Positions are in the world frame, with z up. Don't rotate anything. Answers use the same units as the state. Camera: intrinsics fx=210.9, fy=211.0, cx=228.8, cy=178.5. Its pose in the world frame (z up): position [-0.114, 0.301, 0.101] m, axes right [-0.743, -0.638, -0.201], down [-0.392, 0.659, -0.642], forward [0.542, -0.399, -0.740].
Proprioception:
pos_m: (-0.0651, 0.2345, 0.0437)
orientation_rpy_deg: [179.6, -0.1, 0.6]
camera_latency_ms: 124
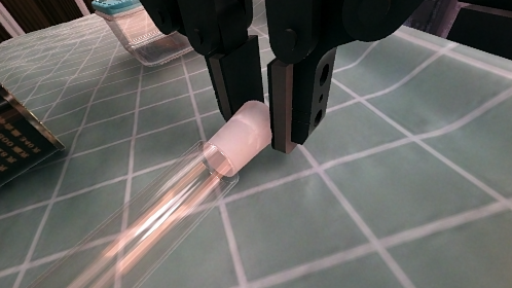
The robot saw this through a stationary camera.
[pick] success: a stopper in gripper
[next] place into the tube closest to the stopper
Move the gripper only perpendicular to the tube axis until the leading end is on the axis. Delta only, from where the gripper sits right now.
(-0.0031, 0.0000, 0.0031)

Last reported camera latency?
124 ms
